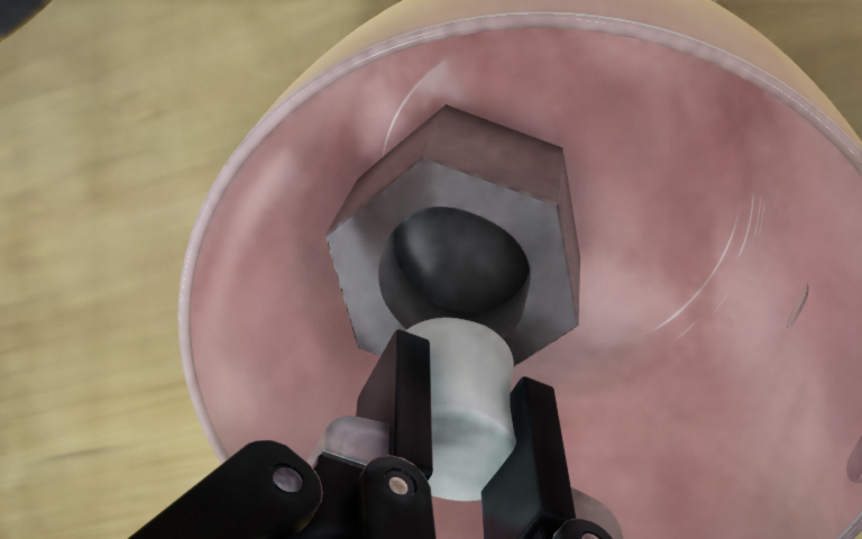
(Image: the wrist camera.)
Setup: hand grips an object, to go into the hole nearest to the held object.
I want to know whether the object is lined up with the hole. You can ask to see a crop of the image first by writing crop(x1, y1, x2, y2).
crop(230, 129, 640, 539)
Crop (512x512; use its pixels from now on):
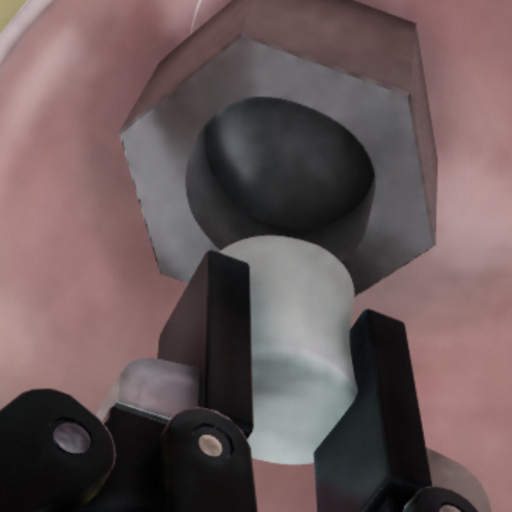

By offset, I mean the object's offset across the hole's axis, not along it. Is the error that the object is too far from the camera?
Yes

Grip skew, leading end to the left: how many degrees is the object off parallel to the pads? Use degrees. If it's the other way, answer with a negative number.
0

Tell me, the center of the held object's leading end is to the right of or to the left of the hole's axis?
Right

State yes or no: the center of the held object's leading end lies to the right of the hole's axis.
Yes

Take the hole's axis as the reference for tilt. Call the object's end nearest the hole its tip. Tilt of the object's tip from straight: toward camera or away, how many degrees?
Toward, 8°

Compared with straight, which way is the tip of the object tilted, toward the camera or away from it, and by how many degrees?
Toward the camera, 8°

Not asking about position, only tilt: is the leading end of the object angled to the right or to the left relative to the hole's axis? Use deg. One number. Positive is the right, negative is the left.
-9

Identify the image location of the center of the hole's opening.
(277, 190)

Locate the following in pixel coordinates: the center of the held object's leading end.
(273, 289)

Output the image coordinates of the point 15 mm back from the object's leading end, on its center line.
(271, 351)

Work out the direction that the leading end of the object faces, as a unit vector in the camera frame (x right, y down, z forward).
[0.03, -0.62, 0.78]

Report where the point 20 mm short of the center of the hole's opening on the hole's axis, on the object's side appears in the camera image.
(260, 249)

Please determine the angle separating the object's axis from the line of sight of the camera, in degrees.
44

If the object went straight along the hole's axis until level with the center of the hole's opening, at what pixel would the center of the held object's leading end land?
(277, 270)
